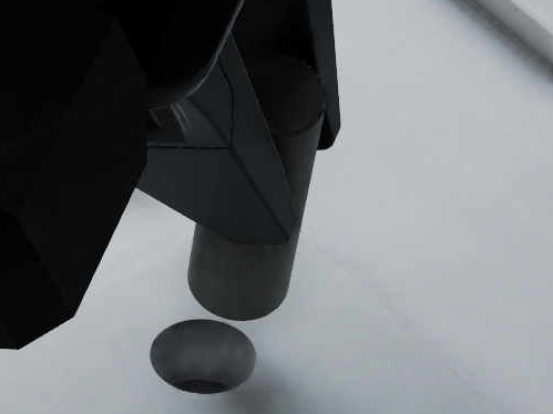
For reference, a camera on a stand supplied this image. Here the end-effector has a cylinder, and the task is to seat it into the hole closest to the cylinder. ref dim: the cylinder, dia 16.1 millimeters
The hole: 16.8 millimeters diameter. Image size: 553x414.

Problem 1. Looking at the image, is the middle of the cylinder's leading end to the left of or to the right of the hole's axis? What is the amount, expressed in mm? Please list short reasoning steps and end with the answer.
Bottom at (237, 280), hole at (203, 355)
Gap along the axis ≈ 12.2 mm
Pushed straight in, it lands at (234, 335)
Its miss has a component of 29.5 px to the right
Scale that way ≈ 6.27 px/mm
Offset = 29.5 / 6.27 = 4.7 mm
Final answer: 4.7 mm right
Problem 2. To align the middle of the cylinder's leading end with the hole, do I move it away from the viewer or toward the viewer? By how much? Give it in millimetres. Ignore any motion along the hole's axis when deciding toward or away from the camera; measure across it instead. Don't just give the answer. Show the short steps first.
Bottom at (237, 280), hole at (203, 355)
Gap along the axis ≈ 12.2 mm
Pushed straight in, it lands at (234, 335)
Its miss has a component of 22.0 px away from the viewer
Scale that way ≈ 4.36 px/mm
Offset = 22.0 / 4.36 = 5.0 mm
Final answer: 5.0 mm toward
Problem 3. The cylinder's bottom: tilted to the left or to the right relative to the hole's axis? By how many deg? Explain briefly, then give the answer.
Bottom at (237, 280)
30 mm back along its center line: (258, 168)
If it were straight, that would be at (247, 137)
The difference has a component of 12.6 px to the right
At about 6.59 px/mm, that's 12.6 / 6.59 = 1.9 mm
Its top leans asin(1.9 / 30) = 4° that way, so its bottom points to the left
Final answer: 4° left
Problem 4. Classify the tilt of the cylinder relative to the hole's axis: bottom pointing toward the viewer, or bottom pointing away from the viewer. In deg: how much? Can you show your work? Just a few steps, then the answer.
Bottom at (237, 280)
30 mm back along its center line: (258, 168)
If it were straight, that would be at (247, 137)
The difference has a component of 27.2 px toward the viewer
At about 4.33 px/mm, that's 27.2 / 4.33 = 6.3 mm
Its top leans asin(6.3 / 30) = 12° that way, so its bottom points away from the viewer
Final answer: 12° away
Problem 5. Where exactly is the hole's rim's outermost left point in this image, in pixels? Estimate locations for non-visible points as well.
(150, 352)
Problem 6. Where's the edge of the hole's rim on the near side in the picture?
(200, 393)
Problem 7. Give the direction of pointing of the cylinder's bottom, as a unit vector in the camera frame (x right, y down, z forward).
[-0.05, 0.57, 0.82]
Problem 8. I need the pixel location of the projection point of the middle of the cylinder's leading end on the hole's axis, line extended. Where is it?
(206, 300)
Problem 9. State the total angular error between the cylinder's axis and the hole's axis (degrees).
13
